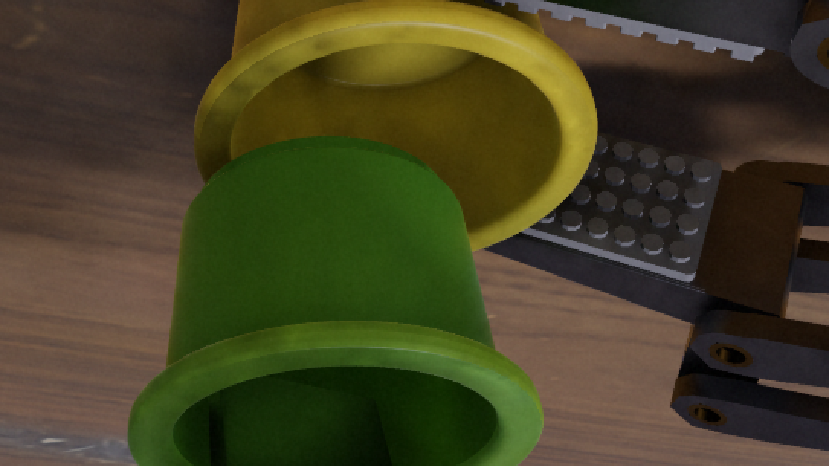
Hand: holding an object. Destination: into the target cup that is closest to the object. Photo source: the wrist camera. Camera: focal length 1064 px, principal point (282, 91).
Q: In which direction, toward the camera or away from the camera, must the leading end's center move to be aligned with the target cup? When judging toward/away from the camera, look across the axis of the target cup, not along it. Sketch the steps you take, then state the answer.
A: Leading end at (321, 214), target cup at (393, 159)
Gap along the axis ≈ 1.8 mm
Pushed straight in, it lands at (320, 204)
Its miss has a component of 40.7 px away from the camera
Scale that way ≈ 4.23 px/mm
Offset = 40.7 / 4.23 = 9.6 mm
=> toward
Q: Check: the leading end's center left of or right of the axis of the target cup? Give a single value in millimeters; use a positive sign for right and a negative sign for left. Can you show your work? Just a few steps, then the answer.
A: Leading end at (321, 214), target cup at (393, 159)
Gap along the axis ≈ 1.8 mm
Pushed straight in, it lands at (320, 204)
Its miss has a component of 74.4 px left
Scale that way ≈ 7.13 px/mm
Offset = 74.4 / 7.13 = 10.4 mm
=> -10.4
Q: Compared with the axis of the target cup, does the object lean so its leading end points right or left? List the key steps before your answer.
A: Leading end at (321, 214)
30 mm back along its center line: (333, 413)
If it were straight, that would be at (325, 413)
The difference has a component of 7.4 px right
At about 8.03 px/mm, that's 7.4 / 8.03 = 0.9 mm
Its tail end leans asin(0.9 / 30) = 2° that way, so its leading end points left
=> left
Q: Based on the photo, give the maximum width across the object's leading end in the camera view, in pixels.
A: 254 px
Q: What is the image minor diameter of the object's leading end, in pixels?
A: 146 px
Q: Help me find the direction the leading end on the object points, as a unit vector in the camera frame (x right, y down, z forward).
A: [-0.03, -0.75, 0.66]
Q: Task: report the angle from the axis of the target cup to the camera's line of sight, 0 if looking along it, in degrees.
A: 53 degrees
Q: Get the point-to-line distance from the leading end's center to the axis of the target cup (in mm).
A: 14.2 mm
